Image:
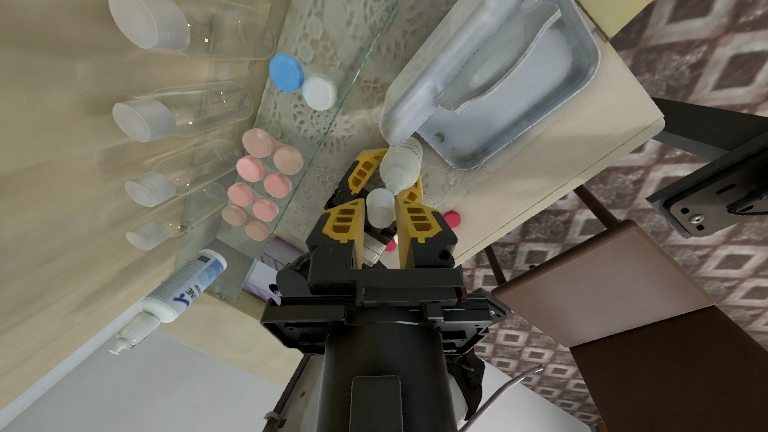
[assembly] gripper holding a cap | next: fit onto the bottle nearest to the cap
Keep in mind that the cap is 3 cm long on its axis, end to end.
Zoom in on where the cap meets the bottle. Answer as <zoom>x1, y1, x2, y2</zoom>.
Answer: <zoom>340, 140, 440, 240</zoom>
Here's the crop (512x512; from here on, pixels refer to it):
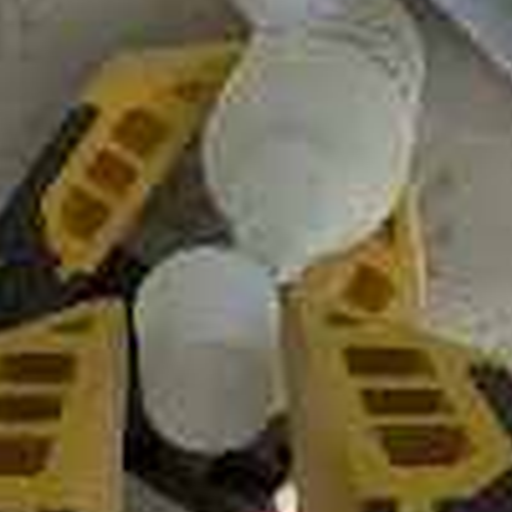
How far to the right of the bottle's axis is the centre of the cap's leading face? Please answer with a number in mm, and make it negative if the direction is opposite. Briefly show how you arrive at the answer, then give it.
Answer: Leading end at x=206, y=313, bottle at x=265, y=270
Gap along the axis ≈ 13.7 mm
Pushed straight on, it lands at x=220, y=275
Its miss has a component of 40.6 px to the left
Scale that way ≈ 5.55 px/mm
Offset = 40.6 / 5.55 = 7.3 mm
Answer: -7.3
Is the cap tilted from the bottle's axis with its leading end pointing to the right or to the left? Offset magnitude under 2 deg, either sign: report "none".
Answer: left
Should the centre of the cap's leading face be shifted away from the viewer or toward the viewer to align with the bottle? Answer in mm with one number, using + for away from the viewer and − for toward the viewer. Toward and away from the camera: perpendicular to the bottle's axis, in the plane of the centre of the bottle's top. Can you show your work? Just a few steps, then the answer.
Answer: Leading end at x=206, y=313, bottle at x=265, y=270
Gap along the axis ≈ 13.7 mm
Pushed straight on, it lands at x=220, y=275
Its miss has a component of 19.3 px away from the viewer
Scale that way ≈ 4.82 px/mm
Offset = 19.3 / 4.82 = 4.0 mm
Answer: -4.0
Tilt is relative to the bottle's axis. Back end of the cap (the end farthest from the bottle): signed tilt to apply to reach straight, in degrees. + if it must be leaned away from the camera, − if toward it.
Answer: 9°
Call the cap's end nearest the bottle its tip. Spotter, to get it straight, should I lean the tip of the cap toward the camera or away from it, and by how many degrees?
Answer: Toward the camera, 9°
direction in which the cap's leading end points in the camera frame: [-0.03, -0.48, 0.88]
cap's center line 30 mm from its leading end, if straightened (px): x=168, y=414
